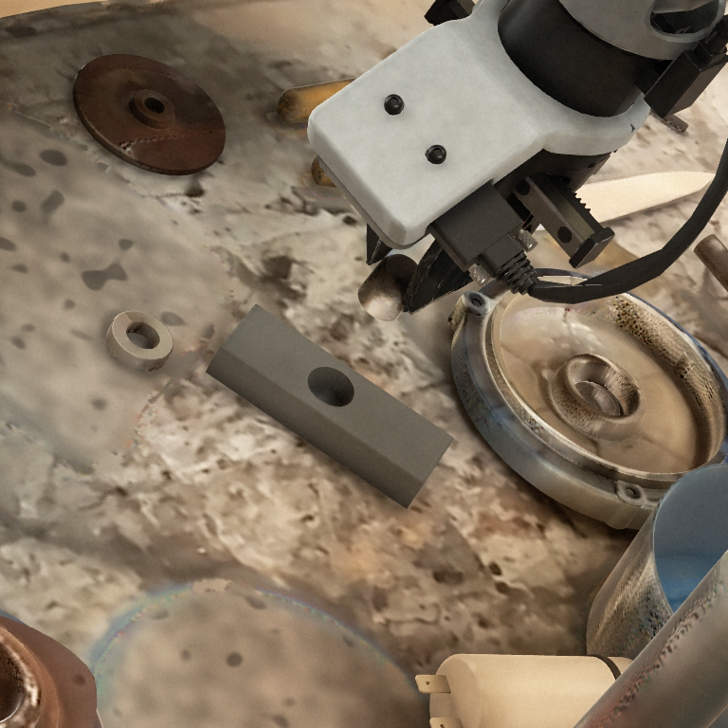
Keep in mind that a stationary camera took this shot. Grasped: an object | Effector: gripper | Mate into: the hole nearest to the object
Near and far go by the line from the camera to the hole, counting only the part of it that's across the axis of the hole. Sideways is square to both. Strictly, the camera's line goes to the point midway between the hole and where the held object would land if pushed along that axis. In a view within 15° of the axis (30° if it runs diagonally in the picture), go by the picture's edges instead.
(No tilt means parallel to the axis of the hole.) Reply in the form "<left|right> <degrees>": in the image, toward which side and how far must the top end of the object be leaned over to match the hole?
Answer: left 6
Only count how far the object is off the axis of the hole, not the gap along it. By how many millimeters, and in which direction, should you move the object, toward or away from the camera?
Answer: 9.4 mm toward the camera
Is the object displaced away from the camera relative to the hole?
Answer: Yes
